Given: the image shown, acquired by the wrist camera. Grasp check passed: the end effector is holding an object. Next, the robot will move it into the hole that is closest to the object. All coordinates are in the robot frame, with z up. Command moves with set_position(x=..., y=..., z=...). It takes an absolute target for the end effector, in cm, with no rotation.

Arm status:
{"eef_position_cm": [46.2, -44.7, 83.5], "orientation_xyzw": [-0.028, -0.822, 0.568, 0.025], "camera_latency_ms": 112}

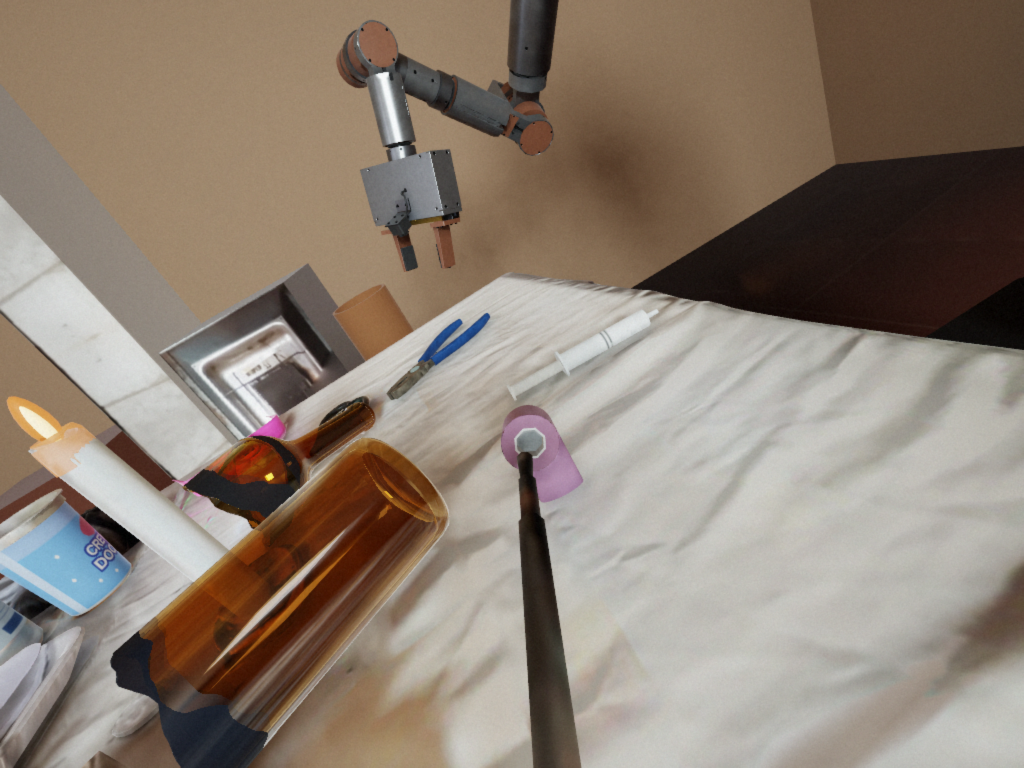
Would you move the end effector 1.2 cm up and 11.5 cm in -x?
set_position(x=34.7, y=-44.7, z=84.7)
